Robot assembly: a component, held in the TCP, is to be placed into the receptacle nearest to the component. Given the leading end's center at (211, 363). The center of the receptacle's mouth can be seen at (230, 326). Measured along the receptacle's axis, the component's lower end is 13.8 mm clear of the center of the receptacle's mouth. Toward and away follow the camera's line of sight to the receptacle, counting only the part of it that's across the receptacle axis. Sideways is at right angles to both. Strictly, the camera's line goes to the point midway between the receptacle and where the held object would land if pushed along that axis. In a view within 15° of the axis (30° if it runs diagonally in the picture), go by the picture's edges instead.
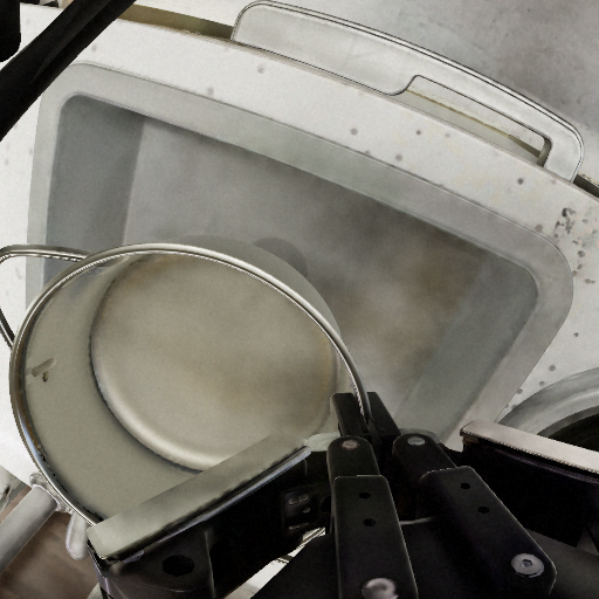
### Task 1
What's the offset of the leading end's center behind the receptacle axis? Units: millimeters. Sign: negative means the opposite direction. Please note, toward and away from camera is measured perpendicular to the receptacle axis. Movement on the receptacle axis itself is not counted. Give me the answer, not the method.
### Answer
12.5
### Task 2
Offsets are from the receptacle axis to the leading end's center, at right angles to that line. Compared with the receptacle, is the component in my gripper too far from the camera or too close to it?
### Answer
It's too far from the camera.
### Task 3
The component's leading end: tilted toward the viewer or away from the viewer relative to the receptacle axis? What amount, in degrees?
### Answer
16° away
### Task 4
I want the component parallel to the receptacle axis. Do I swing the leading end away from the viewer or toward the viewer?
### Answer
toward
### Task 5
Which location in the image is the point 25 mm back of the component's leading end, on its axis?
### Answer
(198, 388)
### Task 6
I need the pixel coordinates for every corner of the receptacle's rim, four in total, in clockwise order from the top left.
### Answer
(61, 87), (550, 282), (380, 518), (40, 346)
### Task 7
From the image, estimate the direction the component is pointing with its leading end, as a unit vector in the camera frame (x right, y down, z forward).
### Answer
[0.10, -0.24, 0.96]
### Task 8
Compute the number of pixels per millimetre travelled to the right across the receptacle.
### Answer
2.2
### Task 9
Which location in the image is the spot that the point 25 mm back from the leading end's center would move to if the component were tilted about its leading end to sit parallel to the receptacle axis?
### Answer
(186, 395)
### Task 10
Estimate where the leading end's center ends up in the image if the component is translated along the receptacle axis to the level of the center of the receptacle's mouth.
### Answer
(224, 347)
